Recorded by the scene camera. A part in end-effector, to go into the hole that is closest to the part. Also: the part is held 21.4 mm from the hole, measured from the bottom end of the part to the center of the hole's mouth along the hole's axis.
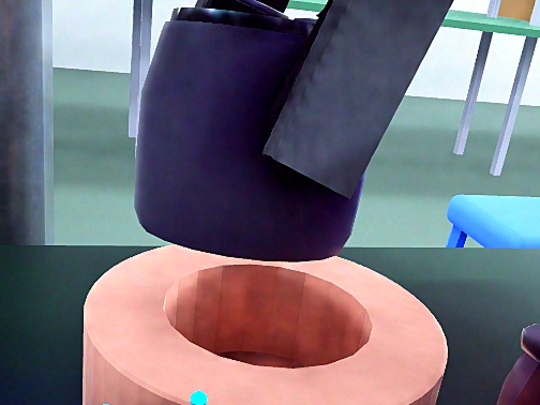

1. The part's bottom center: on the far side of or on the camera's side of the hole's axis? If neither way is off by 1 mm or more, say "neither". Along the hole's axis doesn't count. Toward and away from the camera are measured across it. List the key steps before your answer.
Bottom at [242, 232], hole at [268, 309]
Gap along the axis ≈ 21.4 mm
Pushed straight in, it lands at [232, 311]
Its miss has a component of 6.8 px towards the camera
Scale that way ≈ 1.91 px/mm
Offset = 6.8 / 1.91 = 3.6 mm
So: Camera's side
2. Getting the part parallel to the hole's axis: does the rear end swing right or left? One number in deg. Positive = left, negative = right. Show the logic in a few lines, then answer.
Bottom at [242, 232]
30 mm back along its center line: [259, 102]
If it were straight, that would be at [256, 104]
The difference has a component of 2.1 px right
At about 4.54 px/mm, that's 2.1 / 4.54 = 0.5 mm
Its rear end leans asin(0.5 / 30) = 1° that way, so its bottom points left
So: 1
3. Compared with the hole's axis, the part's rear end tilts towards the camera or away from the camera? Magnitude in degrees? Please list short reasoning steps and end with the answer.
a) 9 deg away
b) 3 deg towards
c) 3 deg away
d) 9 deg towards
If it were straight, the part would be seen about 68° from end-on
It's seen about 77° from end-on
Its rear end leans 77 - 68 = 9° away from the camera, so its bottom points towards the camera
So: a
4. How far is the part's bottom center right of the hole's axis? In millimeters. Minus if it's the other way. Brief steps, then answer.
Bottom at [242, 232], hole at [268, 309]
Gap along the axis ≈ 21.4 mm
Pushed straight in, it lands at [232, 311]
Its miss has a component of 35.2 px left
Scale that way ≈ 3.99 px/mm
Offset = 35.2 / 3.99 = 8.8 mm
So: -8.8
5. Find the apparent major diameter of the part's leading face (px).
209
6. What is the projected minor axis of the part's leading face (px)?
48
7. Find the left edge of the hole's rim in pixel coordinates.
[164, 295]
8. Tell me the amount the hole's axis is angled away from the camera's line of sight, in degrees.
62
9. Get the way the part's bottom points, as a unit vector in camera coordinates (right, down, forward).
[-0.14, 0.96, 0.26]
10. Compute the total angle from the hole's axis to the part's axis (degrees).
9
